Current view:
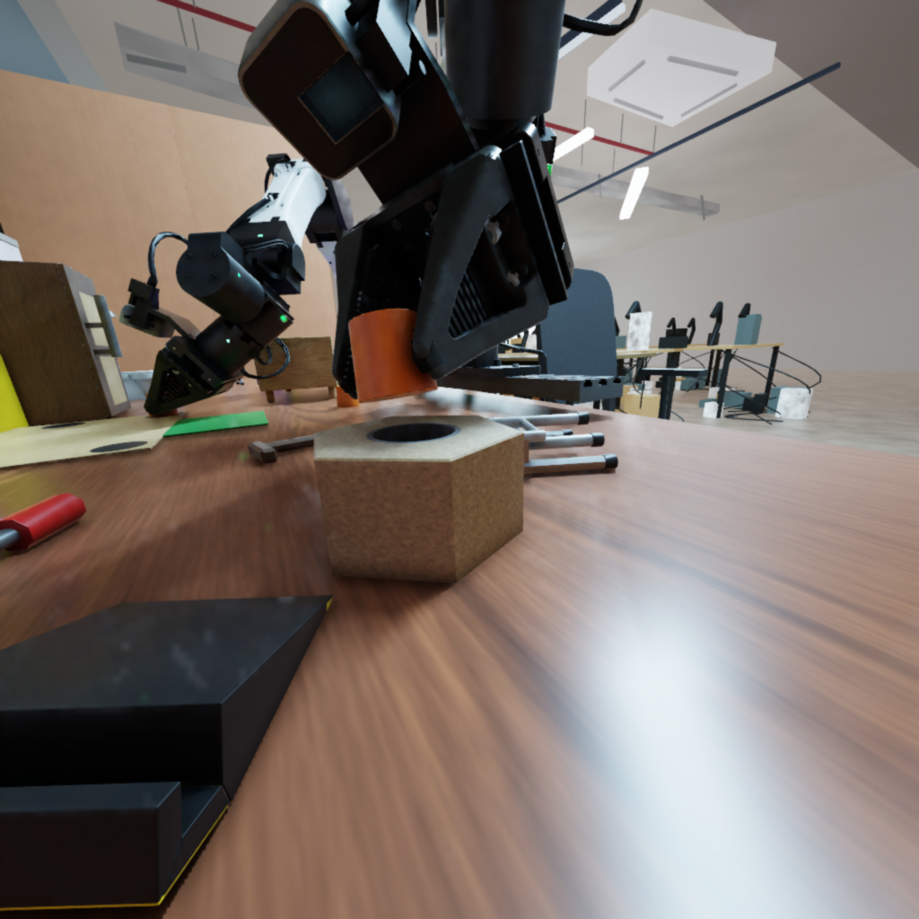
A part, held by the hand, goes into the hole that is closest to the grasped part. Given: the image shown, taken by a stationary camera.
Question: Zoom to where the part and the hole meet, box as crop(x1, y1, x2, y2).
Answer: crop(310, 250, 510, 450)
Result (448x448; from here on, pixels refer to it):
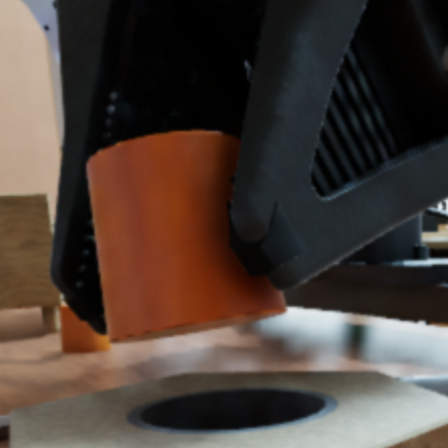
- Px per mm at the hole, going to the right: 6.0
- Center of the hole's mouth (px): (233, 408)
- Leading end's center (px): (199, 328)
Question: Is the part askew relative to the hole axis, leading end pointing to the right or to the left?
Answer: Right
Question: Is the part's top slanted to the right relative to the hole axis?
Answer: No
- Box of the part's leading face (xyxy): [109, 311, 287, 344]
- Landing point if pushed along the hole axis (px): (206, 405)
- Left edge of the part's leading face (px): (109, 344)
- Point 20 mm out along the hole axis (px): (224, 286)
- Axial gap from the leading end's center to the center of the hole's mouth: 13.2 mm
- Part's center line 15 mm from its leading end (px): (181, 236)
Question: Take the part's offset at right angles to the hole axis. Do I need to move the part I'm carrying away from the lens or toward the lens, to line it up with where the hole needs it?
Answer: I need to move it toward the lens.
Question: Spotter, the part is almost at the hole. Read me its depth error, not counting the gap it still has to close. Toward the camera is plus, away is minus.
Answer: -3.7 mm
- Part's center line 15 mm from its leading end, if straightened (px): (191, 234)
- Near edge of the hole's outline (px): (236, 429)
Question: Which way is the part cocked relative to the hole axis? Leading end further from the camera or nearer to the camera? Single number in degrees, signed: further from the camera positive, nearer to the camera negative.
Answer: -9
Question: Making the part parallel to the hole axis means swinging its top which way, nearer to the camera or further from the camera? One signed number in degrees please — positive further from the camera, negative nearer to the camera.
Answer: -9
